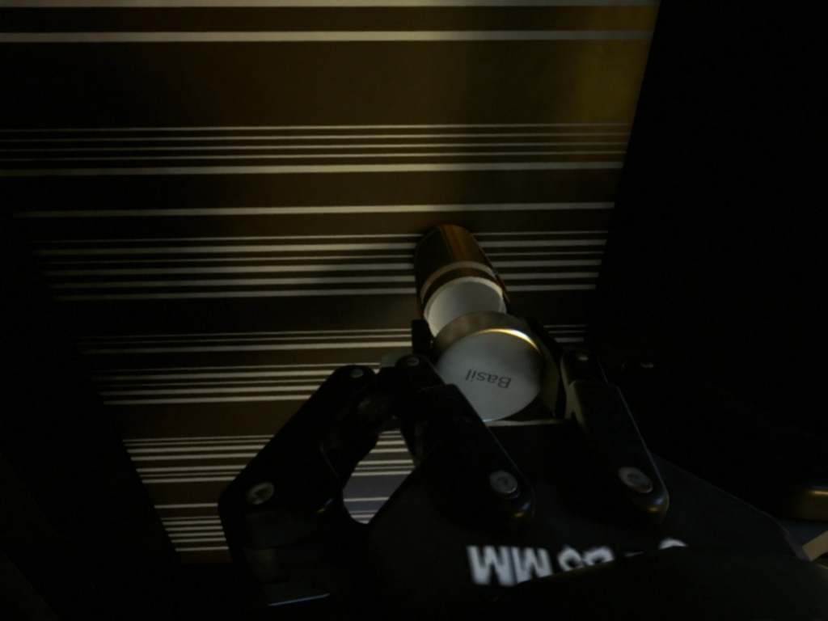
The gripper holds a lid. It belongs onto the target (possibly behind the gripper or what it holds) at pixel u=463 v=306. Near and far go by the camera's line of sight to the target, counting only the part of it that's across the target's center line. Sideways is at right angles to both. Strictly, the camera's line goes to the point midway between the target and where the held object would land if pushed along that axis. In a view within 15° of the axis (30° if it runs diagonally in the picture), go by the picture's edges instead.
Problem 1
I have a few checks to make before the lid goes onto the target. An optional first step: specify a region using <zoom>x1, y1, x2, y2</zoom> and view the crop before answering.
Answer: <zoom>340, 180, 590, 430</zoom>
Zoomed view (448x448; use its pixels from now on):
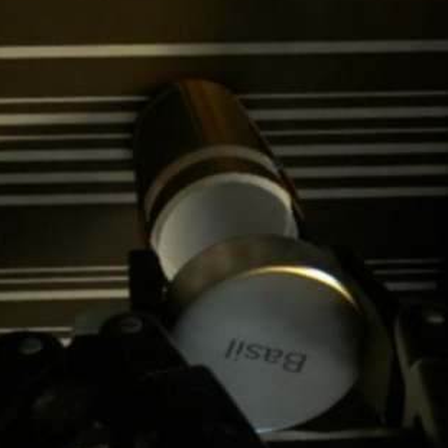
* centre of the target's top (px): (221, 225)
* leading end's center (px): (253, 318)
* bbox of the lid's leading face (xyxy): [157, 233, 350, 393]
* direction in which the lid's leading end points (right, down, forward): [-0.03, -0.46, 0.89]
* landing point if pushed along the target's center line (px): (229, 249)
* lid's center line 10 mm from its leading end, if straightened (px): (262, 344)
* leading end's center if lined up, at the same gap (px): (244, 290)
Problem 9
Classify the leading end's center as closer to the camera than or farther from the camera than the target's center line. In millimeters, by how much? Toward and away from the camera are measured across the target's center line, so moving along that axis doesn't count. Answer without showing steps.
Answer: 8 mm farther
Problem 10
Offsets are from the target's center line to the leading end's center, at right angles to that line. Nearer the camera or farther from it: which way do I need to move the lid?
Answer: Nearer the camera.
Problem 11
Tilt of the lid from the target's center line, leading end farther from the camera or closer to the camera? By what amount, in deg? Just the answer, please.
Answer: 1° closer
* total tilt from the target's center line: 1°
